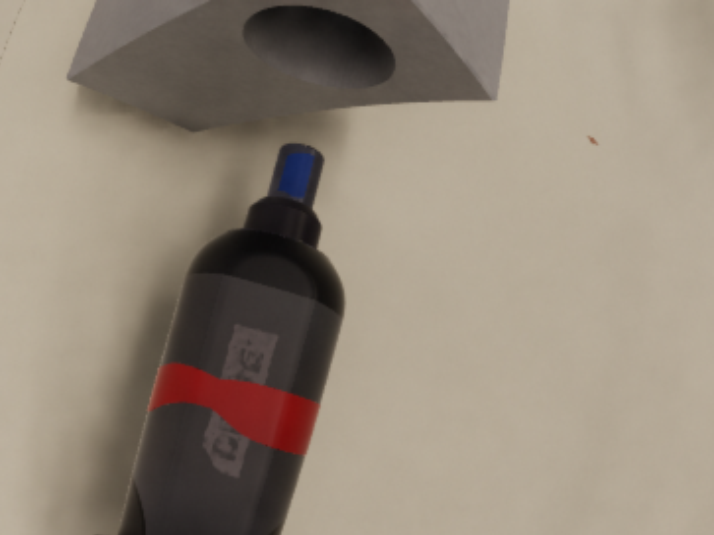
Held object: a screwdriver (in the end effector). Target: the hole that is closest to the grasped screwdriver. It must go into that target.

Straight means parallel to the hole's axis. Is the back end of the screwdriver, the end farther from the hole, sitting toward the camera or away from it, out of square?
Toward the camera
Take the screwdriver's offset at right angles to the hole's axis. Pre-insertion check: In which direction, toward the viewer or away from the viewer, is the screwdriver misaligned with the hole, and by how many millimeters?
Away from the viewer, 12.6 mm
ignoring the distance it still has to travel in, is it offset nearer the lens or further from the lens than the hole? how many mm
further from the lens, 12.6 mm
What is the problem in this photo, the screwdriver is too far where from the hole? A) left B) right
B
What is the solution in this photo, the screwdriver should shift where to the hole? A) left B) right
A
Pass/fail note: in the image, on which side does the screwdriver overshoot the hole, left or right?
Right
